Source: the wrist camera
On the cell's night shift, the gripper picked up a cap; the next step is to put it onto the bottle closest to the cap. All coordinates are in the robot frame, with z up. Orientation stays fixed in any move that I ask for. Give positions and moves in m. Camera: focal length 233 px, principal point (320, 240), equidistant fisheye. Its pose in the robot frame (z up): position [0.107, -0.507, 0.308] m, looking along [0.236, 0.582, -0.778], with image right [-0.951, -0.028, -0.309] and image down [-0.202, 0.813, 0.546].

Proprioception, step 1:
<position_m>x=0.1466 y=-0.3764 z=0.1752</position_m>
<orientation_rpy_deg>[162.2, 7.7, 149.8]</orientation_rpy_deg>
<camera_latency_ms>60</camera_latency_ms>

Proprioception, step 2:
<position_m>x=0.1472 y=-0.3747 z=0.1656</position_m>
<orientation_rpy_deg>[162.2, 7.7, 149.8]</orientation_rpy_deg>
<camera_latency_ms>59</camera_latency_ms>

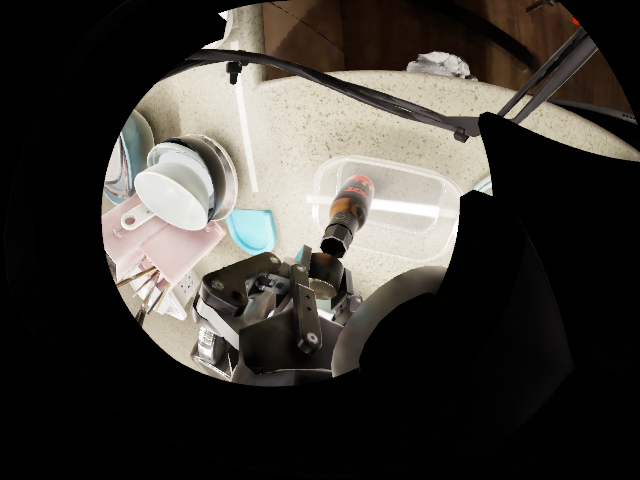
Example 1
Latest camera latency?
59 ms
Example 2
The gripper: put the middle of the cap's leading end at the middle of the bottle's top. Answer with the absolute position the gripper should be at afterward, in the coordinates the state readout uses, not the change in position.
x=0.1471 y=-0.3722 z=0.1385
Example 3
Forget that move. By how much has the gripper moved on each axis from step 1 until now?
x=0.0006 y=0.0017 z=-0.0096
